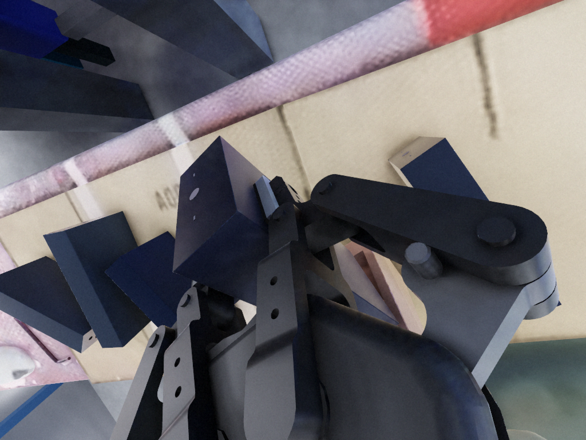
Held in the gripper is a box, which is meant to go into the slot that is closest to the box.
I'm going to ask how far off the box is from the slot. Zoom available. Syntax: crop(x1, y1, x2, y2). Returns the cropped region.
crop(190, 120, 480, 410)
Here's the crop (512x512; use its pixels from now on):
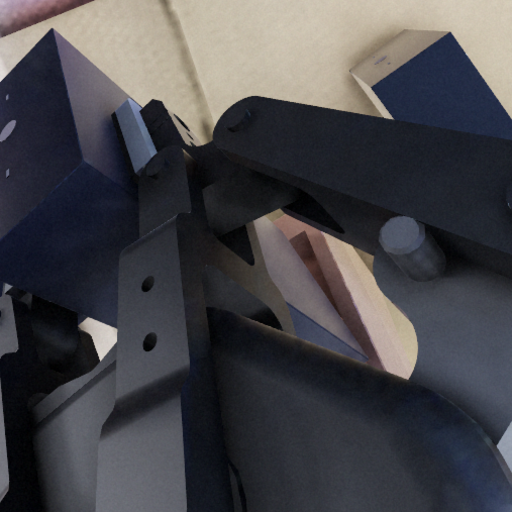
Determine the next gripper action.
Tilt the box's back end 7° farther from the camera, pivoting on its leading end. Turn it 9° clockwise, as seen from its back end. Move the box 2.3 mm farther from the camera. Then push it straight in.
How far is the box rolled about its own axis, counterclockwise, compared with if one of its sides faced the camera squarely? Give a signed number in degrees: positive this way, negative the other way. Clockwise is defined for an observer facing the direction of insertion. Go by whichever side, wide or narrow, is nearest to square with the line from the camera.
-23
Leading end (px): (290, 308)
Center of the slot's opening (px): (295, 311)
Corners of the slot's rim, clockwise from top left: (246, 266), (304, 230), (366, 375), (283, 412)
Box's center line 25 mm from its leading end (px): (264, 290)
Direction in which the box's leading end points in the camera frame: [0.61, 0.49, 0.62]
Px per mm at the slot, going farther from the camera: 1.7
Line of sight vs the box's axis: 32°
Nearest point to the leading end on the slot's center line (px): (288, 305)
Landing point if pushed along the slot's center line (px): (298, 313)
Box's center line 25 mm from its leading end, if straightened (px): (260, 285)
